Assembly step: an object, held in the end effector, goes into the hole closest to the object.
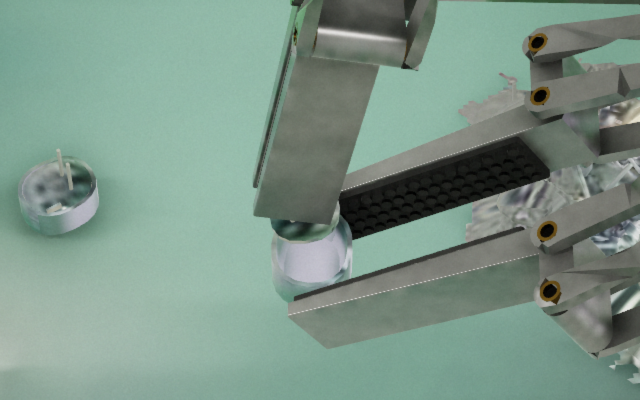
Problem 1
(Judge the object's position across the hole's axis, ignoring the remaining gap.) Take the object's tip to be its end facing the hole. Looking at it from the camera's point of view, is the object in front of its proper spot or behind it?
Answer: behind

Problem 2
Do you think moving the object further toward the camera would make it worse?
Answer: No

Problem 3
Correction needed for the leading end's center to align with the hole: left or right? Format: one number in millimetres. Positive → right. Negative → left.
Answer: 2.1

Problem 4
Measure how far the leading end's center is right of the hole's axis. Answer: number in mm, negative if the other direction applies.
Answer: -2.1

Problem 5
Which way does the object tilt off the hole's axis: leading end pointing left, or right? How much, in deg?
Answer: right, 8°

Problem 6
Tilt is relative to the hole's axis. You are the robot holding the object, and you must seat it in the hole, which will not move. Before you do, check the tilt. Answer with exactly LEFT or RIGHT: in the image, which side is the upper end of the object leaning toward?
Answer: LEFT

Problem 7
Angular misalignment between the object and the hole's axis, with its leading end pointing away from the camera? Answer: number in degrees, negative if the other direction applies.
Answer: -11

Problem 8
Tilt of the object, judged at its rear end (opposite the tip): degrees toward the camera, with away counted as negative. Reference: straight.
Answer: -11°
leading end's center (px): (304, 213)
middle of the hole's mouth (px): (312, 246)
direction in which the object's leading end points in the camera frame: [0.14, 0.70, 0.71]
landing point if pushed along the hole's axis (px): (304, 225)
